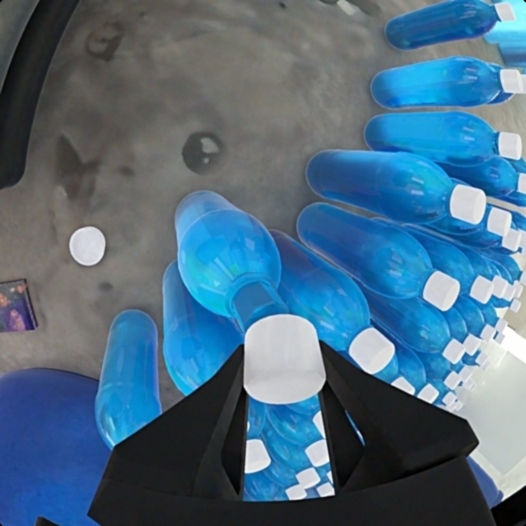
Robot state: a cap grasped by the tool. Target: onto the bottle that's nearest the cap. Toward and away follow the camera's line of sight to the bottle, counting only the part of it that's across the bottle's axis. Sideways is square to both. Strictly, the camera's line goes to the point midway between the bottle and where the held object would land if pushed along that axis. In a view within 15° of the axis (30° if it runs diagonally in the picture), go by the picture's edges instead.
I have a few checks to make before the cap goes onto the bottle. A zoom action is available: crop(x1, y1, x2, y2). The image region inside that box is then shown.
crop(150, 250, 330, 430)
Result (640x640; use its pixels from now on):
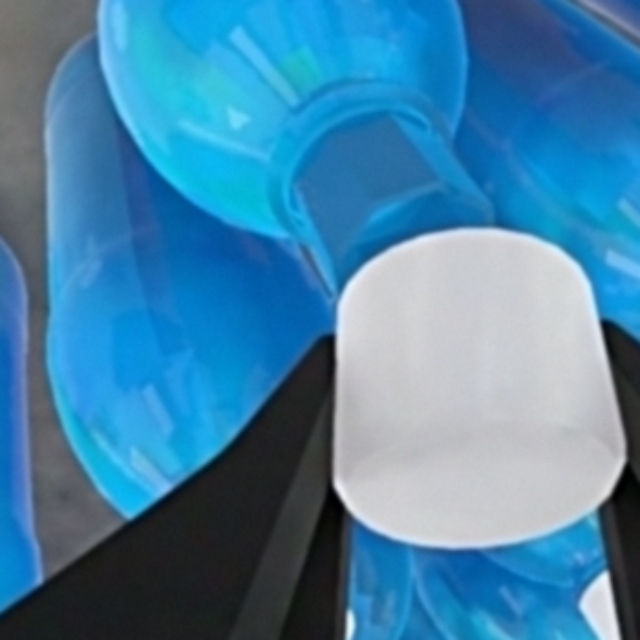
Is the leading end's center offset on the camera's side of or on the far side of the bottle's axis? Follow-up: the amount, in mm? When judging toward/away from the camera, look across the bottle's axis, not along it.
camera's side, 4 mm
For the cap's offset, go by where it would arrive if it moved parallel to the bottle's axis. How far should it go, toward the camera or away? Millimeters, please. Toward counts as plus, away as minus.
-4 mm
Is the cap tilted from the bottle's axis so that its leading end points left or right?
right
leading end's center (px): (465, 317)
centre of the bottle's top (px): (417, 259)
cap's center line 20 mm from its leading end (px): (479, 459)
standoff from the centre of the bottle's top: 18 mm
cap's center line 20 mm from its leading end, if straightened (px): (540, 430)
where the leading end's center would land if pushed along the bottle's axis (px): (413, 239)
